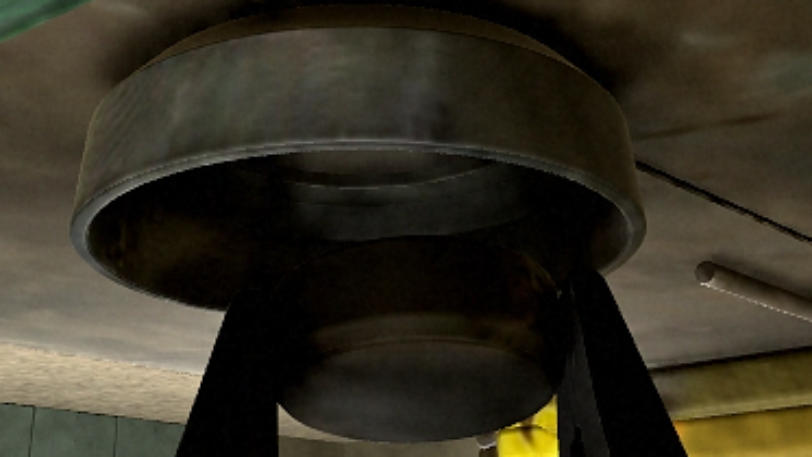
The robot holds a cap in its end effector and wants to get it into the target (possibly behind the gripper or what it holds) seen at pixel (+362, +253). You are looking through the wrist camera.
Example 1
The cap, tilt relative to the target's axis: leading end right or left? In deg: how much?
0°
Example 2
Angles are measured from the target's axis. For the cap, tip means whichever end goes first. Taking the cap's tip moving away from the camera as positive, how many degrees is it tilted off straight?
11°
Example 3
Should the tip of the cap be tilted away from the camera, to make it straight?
No
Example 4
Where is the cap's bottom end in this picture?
(414, 302)
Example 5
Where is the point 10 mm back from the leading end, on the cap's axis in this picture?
(417, 388)
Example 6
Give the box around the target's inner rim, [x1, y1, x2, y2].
[89, 151, 629, 320]
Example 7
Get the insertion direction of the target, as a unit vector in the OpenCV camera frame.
[-0.03, -0.92, 0.39]
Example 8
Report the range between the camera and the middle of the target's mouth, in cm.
12.7 cm
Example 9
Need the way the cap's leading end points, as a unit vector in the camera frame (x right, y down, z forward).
[-0.04, -0.83, 0.55]
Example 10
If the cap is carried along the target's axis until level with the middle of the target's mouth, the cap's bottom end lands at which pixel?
(413, 254)
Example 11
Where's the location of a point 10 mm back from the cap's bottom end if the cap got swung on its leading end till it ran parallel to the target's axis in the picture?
(416, 393)
